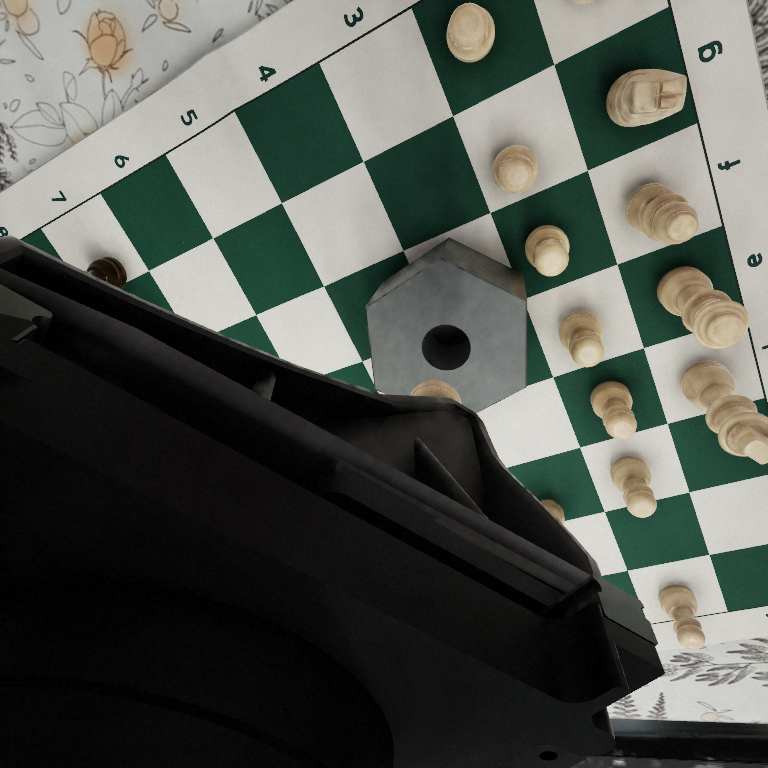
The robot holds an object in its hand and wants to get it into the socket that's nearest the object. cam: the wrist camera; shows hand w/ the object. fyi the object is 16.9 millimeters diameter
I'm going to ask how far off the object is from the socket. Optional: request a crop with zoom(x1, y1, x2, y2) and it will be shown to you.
zoom(350, 260, 540, 450)
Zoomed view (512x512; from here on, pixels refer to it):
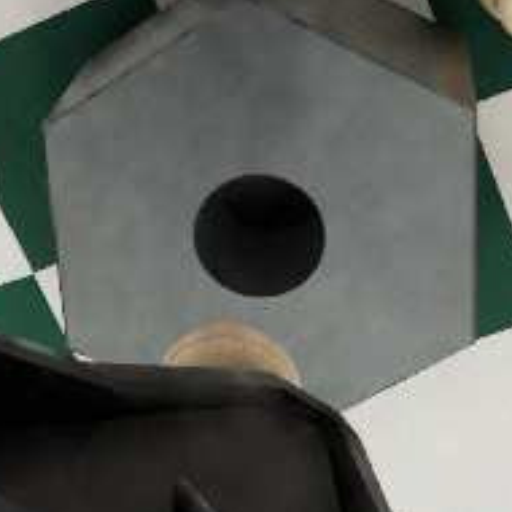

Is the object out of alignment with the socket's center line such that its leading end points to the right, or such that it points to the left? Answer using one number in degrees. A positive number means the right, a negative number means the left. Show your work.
Leading end at (229, 386)
10 mm back along its center line: (219, 427)
If it were straight, that would be at (220, 426)
The difference has a component of 0.2 px to the left
At about 8.8 px/mm, that's 0.2 / 8.8 = 0.0 mm
Its tail end leans asin(0.0 / 10) = 0° that way
So: 0

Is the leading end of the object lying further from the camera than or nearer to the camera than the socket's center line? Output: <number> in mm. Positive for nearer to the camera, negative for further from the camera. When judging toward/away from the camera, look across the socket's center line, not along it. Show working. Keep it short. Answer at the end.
Leading end at (229, 386), socket at (258, 237)
Gap along the axis ≈ 29.7 mm
Pushed straight in, it lands at (251, 288)
Its miss has a component of 51.5 px further from the camera
Scale that way ≈ 6.76 px/mm
Offset = 51.5 / 6.76 = 7.6 mm
So: -7.6

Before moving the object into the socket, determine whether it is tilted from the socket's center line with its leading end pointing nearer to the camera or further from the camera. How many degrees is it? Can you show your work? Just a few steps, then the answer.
Leading end at (229, 386)
10 mm back along its center line: (219, 427)
If it were straight, that would be at (220, 426)
The difference has a component of 1.2 px further from the camera
At about 7.65 px/mm, that's 1.2 / 7.65 = 0.2 mm
Its tail end leans asin(0.2 / 10) = 1° that way, so its leading end points nearer to the camera
So: nearer, 1 deg

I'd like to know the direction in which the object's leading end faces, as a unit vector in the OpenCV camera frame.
[0.19, -0.44, 0.88]

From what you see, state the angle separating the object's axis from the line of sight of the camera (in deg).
29 deg

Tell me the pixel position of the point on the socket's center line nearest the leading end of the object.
(237, 329)
